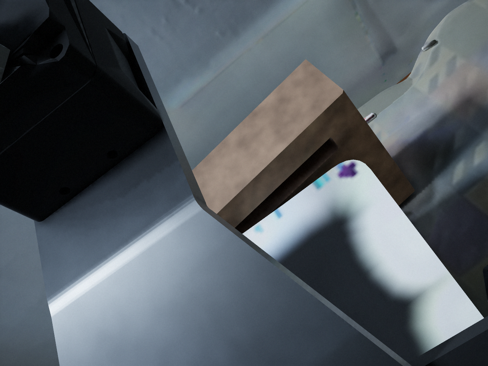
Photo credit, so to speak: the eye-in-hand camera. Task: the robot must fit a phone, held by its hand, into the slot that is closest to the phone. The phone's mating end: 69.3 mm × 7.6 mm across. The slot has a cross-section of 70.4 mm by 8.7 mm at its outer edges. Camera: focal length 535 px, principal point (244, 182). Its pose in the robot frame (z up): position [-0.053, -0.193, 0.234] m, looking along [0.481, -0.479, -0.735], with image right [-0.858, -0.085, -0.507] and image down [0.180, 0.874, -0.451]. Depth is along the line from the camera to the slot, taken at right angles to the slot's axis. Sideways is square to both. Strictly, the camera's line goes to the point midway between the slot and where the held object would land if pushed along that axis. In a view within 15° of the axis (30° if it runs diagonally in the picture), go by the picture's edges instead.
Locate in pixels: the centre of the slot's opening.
(269, 204)
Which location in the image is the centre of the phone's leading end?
(287, 207)
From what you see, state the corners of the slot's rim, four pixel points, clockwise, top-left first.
(200, 260), (330, 136), (339, 147), (212, 267)
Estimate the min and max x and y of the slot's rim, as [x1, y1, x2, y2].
[200, 136, 339, 267]
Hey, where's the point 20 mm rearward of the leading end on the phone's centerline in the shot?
(307, 244)
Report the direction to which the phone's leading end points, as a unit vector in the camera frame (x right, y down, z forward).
[-0.31, -0.66, 0.68]
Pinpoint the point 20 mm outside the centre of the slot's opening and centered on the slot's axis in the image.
(295, 238)
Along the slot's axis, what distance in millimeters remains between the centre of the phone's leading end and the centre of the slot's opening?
3.6 mm
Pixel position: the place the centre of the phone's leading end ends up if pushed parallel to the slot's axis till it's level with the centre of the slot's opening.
(283, 201)
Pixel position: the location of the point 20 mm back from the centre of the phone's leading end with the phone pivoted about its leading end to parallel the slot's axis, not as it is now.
(315, 240)
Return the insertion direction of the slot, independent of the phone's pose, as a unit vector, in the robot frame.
[0.60, -0.80, 0.00]
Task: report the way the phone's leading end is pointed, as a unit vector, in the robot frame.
[0.48, -0.88, -0.05]
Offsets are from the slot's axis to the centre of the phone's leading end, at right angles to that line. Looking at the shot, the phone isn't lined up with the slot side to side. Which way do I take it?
Left
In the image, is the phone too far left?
No
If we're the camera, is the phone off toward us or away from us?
away from us
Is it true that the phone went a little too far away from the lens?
Yes
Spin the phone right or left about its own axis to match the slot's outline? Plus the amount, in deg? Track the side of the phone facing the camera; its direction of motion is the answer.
left, 1°
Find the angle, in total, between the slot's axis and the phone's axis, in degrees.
9°
